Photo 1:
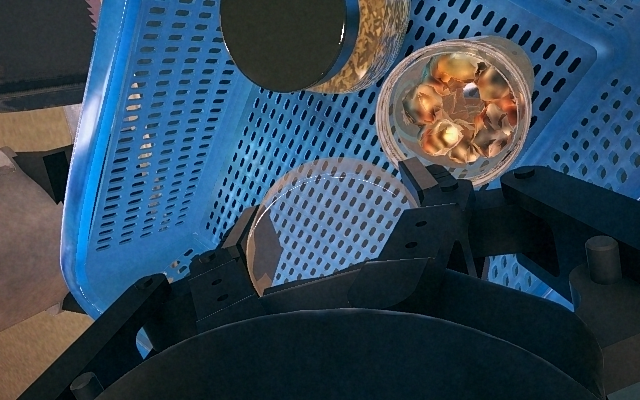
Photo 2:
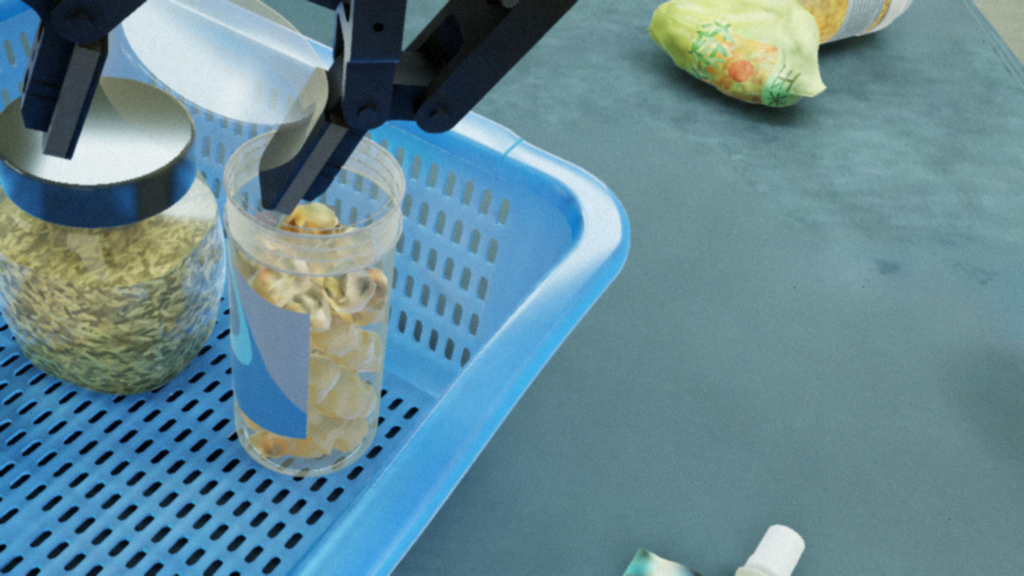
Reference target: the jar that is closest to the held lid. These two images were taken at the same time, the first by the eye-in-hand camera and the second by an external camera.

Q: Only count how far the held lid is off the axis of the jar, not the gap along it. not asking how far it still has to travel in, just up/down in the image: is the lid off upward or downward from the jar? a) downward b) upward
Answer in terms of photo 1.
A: a
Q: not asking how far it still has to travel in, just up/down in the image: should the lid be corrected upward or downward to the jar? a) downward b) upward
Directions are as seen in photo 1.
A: b
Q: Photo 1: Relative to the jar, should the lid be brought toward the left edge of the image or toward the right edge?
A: It should be brought toward the right edge.
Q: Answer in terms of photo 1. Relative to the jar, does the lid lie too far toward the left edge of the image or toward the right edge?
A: It lies too far toward the left edge.
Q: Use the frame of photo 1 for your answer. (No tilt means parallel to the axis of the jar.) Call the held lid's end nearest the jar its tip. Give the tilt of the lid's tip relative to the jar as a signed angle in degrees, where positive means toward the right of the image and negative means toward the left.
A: -23°
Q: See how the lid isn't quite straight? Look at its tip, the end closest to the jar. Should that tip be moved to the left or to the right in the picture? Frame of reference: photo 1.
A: Right
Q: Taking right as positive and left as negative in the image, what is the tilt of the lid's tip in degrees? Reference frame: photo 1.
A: -23°
